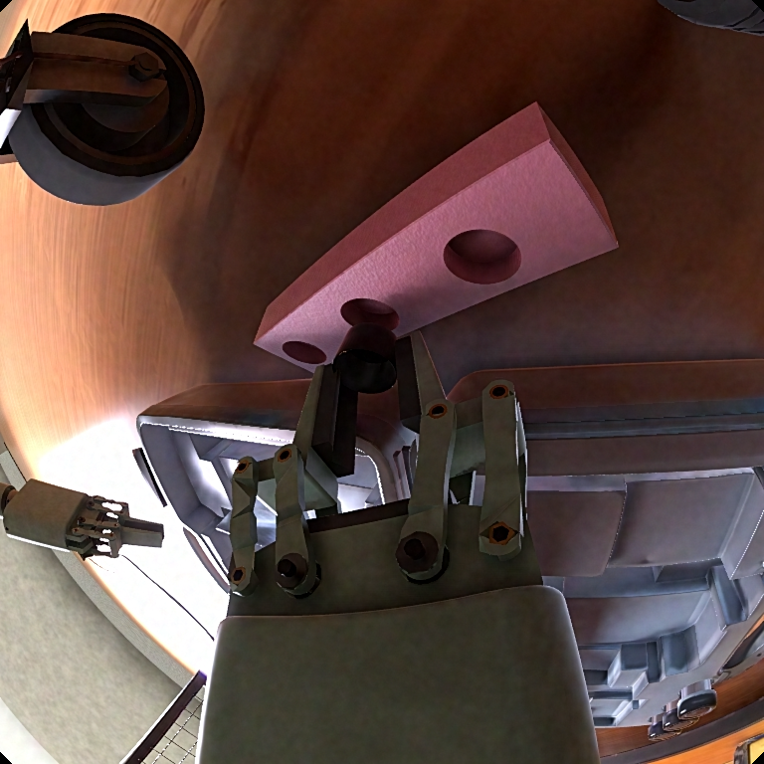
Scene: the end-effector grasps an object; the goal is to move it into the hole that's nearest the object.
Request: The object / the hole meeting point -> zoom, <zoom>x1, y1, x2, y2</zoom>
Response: <zoom>290, 250, 440, 400</zoom>
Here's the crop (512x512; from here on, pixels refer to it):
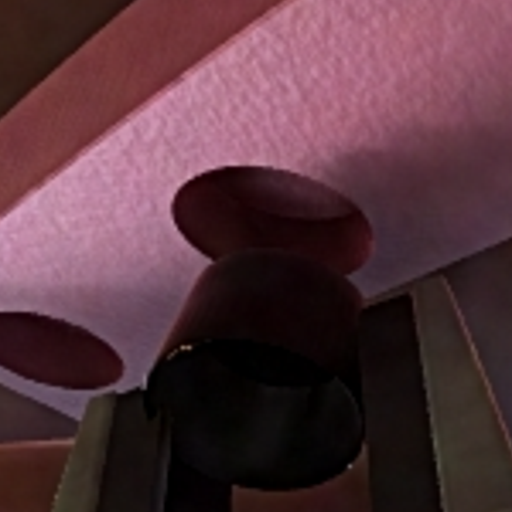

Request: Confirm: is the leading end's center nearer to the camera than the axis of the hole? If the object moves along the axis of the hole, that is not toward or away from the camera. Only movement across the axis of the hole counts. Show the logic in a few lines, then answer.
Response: Leading end at [281, 314], hole at [272, 228]
Gap along the axis ≈ 10.8 mm
Pushed straight in, it lands at [296, 248]
Its miss has a component of 14.2 px further from the camera
Scale that way ≈ 3.87 px/mm
Offset = 14.2 / 3.87 = 3.7 mm
Final answer: No

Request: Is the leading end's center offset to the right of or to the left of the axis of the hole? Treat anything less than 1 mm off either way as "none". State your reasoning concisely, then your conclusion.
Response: Leading end at [281, 314], hole at [272, 228]
Gap along the axis ≈ 10.8 mm
Pushed straight in, it lands at [296, 248]
Its miss has a component of 27.8 px to the right
Scale that way ≈ 7.25 px/mm
Offset = 27.8 / 7.25 = 3.8 mm
Final answer: Right

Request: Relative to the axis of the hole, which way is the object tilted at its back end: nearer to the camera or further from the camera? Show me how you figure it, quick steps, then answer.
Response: If it were straight, the object would be seen about 61° from end-on
It's seen about 45° from end-on
Its back end leans 61 - 45 = 16° nearer to the camera, so its leading end points further from the camera
Final answer: Nearer

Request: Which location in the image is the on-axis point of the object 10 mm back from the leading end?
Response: [267, 366]

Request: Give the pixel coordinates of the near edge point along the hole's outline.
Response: [284, 169]

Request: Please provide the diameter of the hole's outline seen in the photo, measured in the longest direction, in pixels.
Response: 207

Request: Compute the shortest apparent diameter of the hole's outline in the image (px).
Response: 111

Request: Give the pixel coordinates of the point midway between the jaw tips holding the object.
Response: [290, 408]

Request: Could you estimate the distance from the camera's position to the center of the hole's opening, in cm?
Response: 17.3 cm

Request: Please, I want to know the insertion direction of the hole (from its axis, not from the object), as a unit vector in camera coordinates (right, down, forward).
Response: [0.18, -0.90, 0.40]

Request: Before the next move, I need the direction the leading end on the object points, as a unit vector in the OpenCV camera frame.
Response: [0.16, -0.75, 0.64]

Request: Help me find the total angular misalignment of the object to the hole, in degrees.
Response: 16
